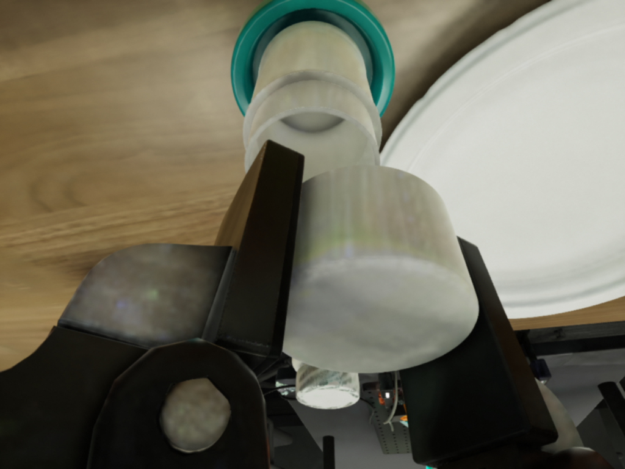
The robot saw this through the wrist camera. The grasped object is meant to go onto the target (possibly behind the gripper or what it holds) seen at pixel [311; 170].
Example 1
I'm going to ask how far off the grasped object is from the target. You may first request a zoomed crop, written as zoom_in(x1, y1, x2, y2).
zoom_in(220, 90, 550, 420)
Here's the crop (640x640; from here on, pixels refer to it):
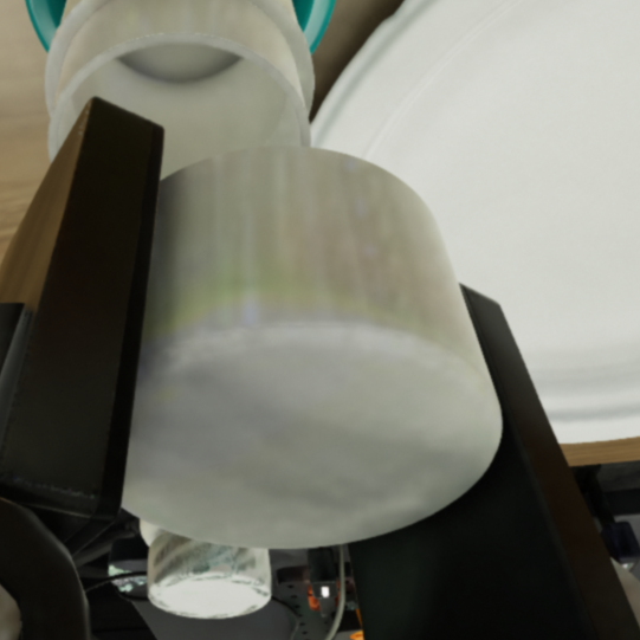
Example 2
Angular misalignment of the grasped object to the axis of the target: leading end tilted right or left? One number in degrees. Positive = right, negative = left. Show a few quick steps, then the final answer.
Leading end at [268, 284]
20 mm back along its center line: [285, 469]
If it were straight, that would be at [288, 470]
The difference has a component of 2.7 px left
At about 13.0 px/mm, that's 2.7 / 13.0 = 0.2 mm
Its back end leans asin(0.2 / 20) = 1° that way, so its leading end points right
Answer: 1
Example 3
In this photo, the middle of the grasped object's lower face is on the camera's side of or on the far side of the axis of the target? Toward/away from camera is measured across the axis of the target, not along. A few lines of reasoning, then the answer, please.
Leading end at [268, 284], target at [178, 156]
Gap along the axis ≈ 18.0 mm
Pushed straight on, it lands at [256, 171]
Its miss has a component of 19.1 px away from the camera
Scale that way ≈ 7.15 px/mm
Offset = 19.1 / 7.15 = 2.7 mm
Answer: far side
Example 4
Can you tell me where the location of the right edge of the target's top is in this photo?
[312, 149]
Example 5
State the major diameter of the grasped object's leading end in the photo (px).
344 px
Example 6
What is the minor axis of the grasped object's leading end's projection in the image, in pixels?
239 px
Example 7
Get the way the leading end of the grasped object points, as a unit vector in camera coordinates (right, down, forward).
[0.02, -0.71, 0.70]
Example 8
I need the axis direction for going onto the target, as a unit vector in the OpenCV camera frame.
[0.01, -0.72, 0.70]
